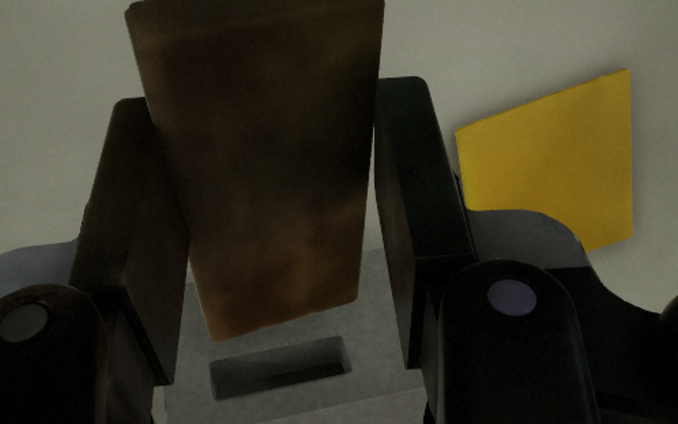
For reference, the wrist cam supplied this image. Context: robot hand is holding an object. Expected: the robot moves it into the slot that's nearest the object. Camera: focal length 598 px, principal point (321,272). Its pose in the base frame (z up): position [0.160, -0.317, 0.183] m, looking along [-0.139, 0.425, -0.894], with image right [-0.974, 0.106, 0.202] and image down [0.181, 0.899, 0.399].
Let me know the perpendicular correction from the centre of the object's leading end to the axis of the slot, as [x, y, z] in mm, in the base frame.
[1.7, 0.1, 0.2]
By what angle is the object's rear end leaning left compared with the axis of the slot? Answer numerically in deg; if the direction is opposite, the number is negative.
-0.7
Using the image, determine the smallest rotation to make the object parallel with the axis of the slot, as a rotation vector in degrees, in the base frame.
[4, 0, 0]
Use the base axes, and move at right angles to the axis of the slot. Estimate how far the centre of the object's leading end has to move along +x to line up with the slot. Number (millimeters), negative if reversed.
1.7
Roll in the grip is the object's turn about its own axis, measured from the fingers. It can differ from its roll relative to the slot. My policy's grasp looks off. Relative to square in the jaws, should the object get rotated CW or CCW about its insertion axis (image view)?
CW
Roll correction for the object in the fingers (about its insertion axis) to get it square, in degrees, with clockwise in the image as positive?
16.6°
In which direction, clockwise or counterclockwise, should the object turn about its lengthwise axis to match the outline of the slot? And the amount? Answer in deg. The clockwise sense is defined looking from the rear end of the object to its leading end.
6.8° clockwise
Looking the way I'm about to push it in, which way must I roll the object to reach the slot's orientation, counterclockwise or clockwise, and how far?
Clockwise, 6.8°.
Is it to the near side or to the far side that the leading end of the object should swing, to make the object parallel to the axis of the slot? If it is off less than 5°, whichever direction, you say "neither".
neither
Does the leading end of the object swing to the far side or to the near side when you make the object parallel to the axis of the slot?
near side
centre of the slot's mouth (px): (280,366)
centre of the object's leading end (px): (280,305)
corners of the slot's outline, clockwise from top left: (208,362), (341,334), (353,371), (213,401)
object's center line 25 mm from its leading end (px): (274,227)
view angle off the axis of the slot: 32.9°
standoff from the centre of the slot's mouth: 23.1 mm
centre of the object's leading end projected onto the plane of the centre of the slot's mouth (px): (287,364)
